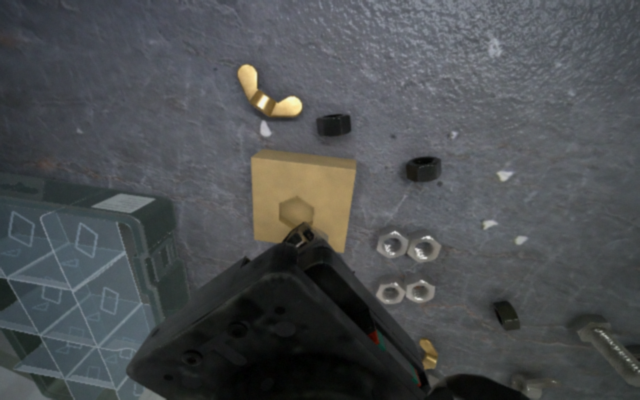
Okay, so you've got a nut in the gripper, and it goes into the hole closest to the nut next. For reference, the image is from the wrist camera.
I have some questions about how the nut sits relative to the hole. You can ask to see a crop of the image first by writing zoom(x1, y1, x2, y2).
zoom(250, 150, 380, 280)
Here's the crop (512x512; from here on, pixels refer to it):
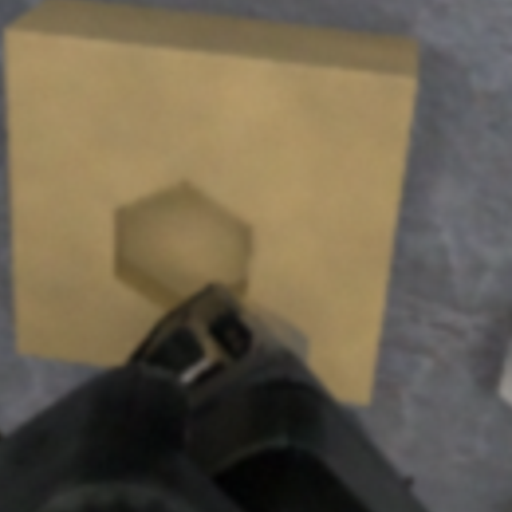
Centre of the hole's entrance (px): (181, 252)
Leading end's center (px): (244, 352)
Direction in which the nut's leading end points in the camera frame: [0.18, -0.53, 0.83]
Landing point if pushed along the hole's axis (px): (257, 305)
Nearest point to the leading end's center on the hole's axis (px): (161, 295)

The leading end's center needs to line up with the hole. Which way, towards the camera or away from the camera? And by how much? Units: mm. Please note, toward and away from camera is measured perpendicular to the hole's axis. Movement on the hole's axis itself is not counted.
Towards, 5.2 mm

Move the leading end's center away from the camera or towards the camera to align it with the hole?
Towards

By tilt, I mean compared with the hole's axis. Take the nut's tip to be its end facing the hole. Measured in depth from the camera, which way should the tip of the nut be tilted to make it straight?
Away from the camera

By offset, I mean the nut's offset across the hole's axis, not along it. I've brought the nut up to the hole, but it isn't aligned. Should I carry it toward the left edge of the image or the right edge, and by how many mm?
The left edge, 17.5 mm

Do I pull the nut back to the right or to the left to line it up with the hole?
left

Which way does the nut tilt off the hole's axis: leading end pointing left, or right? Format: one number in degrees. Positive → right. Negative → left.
0
